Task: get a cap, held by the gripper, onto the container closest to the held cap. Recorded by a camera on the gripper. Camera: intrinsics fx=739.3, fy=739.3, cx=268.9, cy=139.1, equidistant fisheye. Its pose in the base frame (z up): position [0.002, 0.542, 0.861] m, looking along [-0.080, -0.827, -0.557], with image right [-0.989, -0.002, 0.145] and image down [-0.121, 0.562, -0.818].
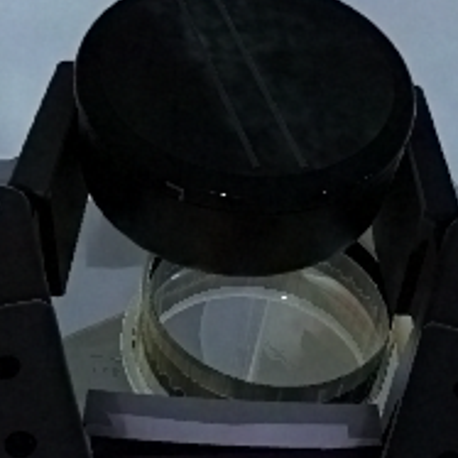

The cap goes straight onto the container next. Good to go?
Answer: Not yet. Swing the cap's tail end 11° further from the camera, pivoting on its leading end. Move the cap 0.0111 m to the right and 0.0092 m nearer to the camera. Then push it straight on.

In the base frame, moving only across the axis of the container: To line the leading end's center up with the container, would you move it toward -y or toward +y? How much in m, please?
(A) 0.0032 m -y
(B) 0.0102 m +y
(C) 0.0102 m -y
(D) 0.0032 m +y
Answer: B

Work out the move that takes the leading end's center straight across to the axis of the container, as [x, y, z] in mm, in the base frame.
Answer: [-10.1, 10.2, 0.0]

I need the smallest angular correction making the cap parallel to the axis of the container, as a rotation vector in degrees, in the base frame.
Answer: [11, 0, 0]

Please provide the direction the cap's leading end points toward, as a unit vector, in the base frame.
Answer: [0.00, -0.20, -0.98]

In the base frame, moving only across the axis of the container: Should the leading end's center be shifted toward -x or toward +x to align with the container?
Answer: -x
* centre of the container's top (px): (273, 286)
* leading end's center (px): (235, 148)
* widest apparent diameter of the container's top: 265 px
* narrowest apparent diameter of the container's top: 188 px
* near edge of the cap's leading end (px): (207, 276)
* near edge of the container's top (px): (259, 392)
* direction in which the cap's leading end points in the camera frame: [-0.14, 0.69, 0.71]
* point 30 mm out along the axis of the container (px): (301, 155)
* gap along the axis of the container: 0.0227 m
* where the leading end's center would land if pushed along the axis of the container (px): (221, 243)
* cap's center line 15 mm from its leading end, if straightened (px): (246, 73)
